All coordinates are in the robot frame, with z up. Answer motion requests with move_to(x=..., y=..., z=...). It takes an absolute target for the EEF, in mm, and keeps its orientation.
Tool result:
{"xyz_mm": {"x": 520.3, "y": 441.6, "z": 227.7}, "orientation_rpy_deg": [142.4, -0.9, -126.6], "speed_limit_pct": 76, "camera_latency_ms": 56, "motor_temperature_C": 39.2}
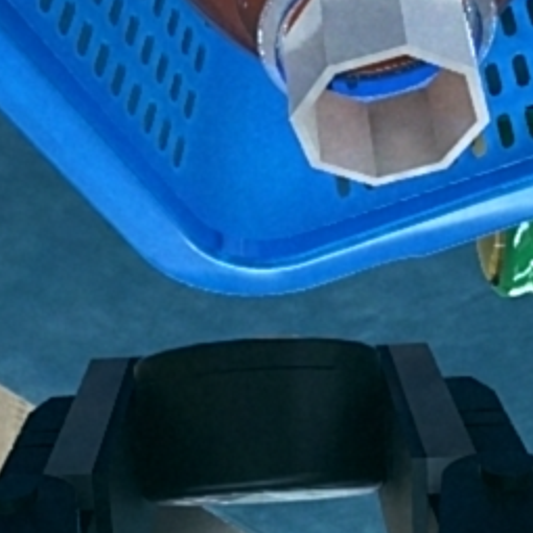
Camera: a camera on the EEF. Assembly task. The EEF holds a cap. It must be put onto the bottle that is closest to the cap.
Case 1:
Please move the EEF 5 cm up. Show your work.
Now at {"x": 520.3, "y": 441.6, "z": 227.7}
Move by {"x": 0.0, "y": 0.0, "z": 50.0}
x: 520.3 + 0.0 = 520.3
y: 441.6 + 0.0 = 441.6
z: 227.7 + 50.0 = 277.7
Answer: move_to(x=520.3, y=441.6, z=277.7)
